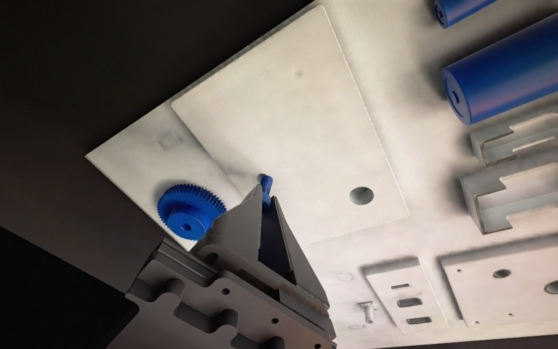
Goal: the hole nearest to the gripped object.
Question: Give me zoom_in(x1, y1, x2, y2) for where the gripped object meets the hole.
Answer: zoom_in(240, 140, 340, 240)
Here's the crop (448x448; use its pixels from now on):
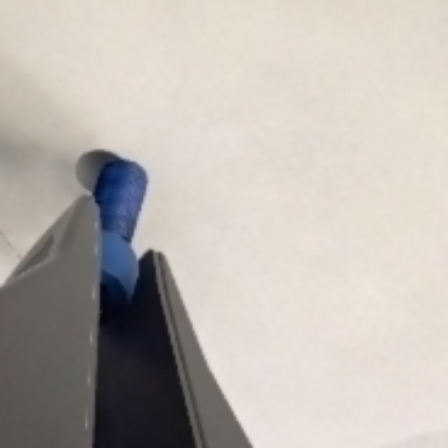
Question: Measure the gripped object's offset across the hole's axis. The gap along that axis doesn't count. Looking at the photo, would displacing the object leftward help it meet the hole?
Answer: Yes
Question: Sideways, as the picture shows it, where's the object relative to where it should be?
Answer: Too far right
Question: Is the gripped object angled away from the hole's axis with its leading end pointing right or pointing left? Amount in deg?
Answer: 0°
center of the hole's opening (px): [102, 173]
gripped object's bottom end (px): [123, 178]
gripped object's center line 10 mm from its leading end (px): [111, 217]
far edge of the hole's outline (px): [95, 194]
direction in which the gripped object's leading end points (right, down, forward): [0.16, -0.59, 0.79]
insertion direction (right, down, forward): [0.15, -0.57, 0.81]
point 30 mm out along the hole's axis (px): [60, 297]
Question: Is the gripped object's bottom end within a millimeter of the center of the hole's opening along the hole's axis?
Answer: yes
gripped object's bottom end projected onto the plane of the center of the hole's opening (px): [124, 177]
